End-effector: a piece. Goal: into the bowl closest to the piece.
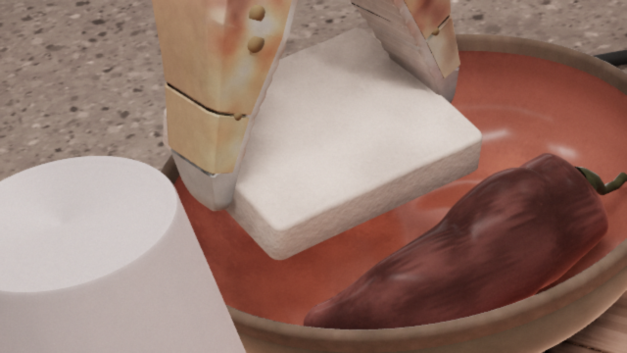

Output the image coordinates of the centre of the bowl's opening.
(407, 169)
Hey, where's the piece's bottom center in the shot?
(320, 157)
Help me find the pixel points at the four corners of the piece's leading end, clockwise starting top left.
(160, 143), (360, 59), (480, 171), (276, 266)
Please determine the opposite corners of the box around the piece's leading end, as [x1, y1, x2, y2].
[160, 59, 480, 266]
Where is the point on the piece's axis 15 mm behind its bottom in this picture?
(322, 127)
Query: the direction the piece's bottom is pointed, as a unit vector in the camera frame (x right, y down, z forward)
[-0.06, 0.73, 0.68]
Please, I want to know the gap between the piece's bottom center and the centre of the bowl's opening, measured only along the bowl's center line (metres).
0.0155 m
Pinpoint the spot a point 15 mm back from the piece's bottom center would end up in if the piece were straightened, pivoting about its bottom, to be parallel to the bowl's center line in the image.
(314, 124)
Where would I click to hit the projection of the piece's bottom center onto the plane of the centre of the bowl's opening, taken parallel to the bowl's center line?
(326, 191)
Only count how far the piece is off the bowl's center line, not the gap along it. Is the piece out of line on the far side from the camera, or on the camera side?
On the camera side, 5.7 mm.
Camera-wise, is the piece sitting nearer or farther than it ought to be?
nearer
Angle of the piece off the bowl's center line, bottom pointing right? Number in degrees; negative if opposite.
-11
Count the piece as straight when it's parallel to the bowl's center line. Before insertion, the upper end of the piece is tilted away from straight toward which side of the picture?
Right
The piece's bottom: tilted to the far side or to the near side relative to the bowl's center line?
far side
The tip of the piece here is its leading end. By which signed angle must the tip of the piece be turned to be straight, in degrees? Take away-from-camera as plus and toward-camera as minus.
-11°
